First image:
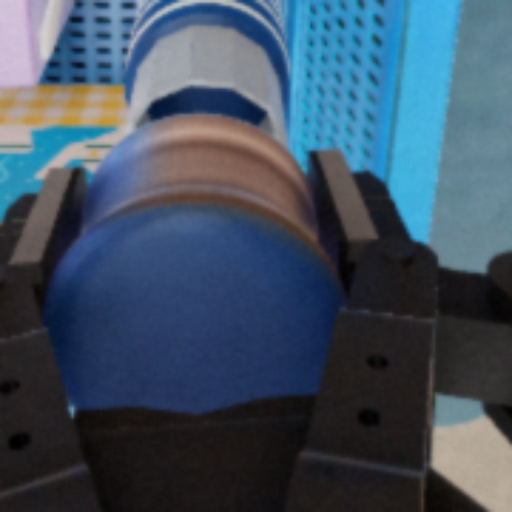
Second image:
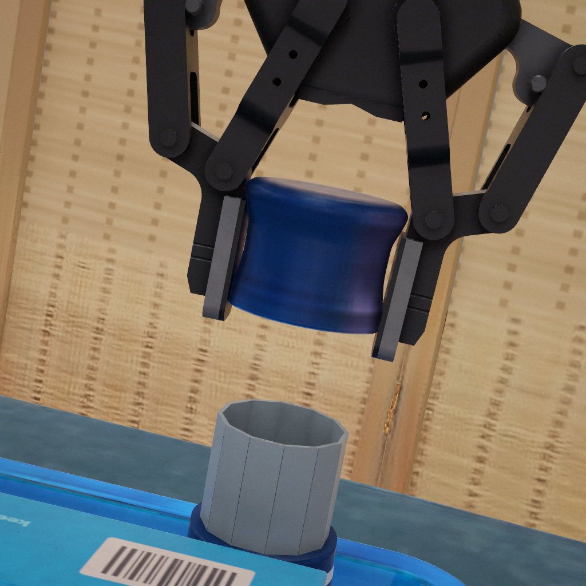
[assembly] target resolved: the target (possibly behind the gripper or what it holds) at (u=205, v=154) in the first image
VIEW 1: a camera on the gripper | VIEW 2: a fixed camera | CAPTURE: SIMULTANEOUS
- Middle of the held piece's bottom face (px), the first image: (199, 220)
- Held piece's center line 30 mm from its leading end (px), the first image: (196, 314)
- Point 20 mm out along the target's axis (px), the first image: (203, 201)
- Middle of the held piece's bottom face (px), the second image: (304, 314)
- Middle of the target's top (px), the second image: (283, 422)
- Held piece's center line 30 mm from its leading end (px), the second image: (323, 217)
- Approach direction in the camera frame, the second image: [-0.18, 0.96, 0.23]
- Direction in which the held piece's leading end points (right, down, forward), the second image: [-0.19, 0.97, 0.15]
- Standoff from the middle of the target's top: 34 mm
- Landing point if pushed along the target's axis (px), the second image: (284, 417)
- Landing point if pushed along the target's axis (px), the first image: (203, 137)
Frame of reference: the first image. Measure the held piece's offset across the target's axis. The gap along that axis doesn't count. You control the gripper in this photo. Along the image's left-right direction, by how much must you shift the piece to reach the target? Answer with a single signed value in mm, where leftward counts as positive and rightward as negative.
-1 mm
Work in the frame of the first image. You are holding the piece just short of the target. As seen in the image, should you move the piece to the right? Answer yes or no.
Yes
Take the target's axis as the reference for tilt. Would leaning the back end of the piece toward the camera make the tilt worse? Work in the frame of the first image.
Yes
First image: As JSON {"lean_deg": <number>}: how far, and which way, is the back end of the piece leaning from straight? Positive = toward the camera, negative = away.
{"lean_deg": 5}
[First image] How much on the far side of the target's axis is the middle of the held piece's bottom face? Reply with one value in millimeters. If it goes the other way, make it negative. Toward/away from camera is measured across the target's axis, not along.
-5
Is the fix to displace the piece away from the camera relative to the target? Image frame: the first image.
Yes
